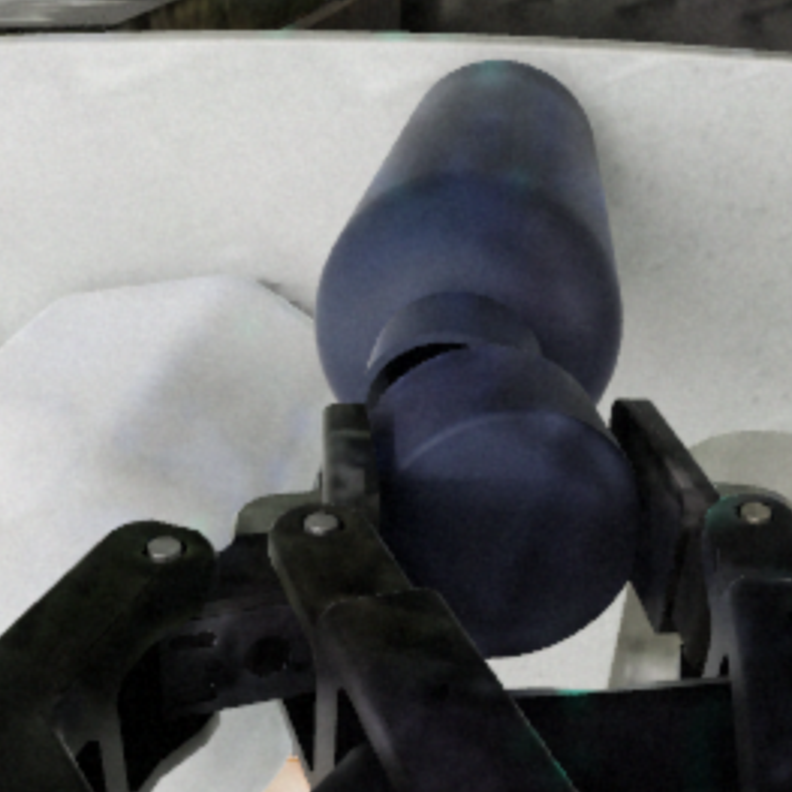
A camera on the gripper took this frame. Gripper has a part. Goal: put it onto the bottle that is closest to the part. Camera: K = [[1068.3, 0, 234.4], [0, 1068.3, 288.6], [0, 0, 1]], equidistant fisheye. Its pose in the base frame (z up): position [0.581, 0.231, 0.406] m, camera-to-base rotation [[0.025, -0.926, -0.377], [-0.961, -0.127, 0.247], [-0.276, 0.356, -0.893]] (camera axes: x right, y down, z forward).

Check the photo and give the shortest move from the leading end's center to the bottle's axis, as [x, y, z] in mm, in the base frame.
[-6.3, 7.4, 0.0]
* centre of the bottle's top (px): (447, 419)
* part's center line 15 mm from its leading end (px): (494, 504)
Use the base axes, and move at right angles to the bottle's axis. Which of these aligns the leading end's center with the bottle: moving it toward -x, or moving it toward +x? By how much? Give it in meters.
0.006 m -x
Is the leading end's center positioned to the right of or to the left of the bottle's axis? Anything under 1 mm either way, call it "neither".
right
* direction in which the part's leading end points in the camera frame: [0.06, -0.29, 0.96]
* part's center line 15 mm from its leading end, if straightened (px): (472, 510)
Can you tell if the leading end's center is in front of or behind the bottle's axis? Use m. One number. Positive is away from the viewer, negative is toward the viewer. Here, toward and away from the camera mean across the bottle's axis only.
-0.007
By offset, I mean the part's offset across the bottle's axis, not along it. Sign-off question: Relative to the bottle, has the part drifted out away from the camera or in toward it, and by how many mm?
In toward the camera, 7 mm
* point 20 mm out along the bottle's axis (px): (435, 473)
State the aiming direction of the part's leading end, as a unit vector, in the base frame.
[-0.09, 0.22, -0.97]
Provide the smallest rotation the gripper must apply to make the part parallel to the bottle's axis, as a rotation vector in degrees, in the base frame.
[-13, -5, 0]
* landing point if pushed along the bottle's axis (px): (489, 396)
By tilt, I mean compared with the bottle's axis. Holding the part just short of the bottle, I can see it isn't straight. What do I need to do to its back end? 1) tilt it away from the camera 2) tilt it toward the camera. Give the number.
1
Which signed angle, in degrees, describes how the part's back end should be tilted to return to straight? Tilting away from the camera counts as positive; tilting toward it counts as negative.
+6°
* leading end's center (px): (479, 462)
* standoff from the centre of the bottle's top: 0.025 m
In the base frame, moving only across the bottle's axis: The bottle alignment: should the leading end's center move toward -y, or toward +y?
+y
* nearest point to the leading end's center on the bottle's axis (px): (432, 487)
